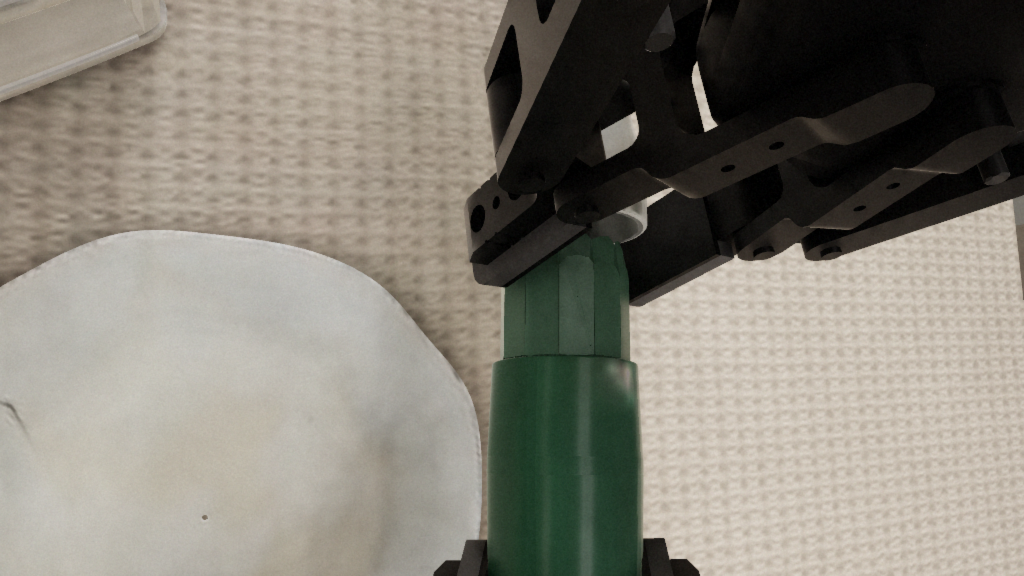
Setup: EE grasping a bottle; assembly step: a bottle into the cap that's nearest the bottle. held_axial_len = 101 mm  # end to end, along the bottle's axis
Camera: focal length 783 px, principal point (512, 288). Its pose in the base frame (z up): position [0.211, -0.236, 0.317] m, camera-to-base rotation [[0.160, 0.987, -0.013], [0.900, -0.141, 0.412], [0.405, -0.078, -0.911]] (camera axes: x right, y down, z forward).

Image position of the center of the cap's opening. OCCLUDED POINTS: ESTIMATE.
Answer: (571, 229)

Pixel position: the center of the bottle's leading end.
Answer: (564, 246)

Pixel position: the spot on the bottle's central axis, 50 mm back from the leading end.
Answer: (564, 439)

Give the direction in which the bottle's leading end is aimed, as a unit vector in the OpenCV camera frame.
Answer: [0.01, -0.98, 0.22]

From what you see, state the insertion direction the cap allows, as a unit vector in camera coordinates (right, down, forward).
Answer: [0.01, -0.98, 0.22]

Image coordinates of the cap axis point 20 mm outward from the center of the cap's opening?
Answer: (571, 304)

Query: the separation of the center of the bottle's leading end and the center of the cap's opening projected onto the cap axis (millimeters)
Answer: 3.5 mm

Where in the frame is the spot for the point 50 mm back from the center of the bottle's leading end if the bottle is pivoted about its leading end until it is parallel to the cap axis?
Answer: (564, 439)

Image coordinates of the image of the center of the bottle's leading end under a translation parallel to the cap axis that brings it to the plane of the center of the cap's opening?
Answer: (564, 233)

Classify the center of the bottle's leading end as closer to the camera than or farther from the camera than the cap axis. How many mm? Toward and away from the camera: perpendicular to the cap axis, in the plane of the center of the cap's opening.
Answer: farther, 4.0 mm

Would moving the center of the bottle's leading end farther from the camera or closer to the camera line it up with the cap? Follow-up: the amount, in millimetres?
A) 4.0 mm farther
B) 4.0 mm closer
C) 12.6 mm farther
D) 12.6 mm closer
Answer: B

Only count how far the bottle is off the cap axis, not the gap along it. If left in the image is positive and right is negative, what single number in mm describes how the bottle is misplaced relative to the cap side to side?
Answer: +1.9 mm

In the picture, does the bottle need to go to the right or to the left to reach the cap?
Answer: It needs to go to the right.

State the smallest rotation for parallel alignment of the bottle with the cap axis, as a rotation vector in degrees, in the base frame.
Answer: [0, 0, 0]

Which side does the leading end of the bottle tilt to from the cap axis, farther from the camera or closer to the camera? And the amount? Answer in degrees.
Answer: 0°

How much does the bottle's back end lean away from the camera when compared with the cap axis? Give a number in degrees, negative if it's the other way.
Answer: 0

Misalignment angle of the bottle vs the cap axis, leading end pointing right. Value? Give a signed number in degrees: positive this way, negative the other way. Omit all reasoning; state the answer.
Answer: 0

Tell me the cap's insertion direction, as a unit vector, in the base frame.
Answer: [-0.96, 0.24, -0.12]

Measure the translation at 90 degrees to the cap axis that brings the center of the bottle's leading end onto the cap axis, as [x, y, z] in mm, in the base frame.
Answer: [-0.6, -0.1, 4.4]
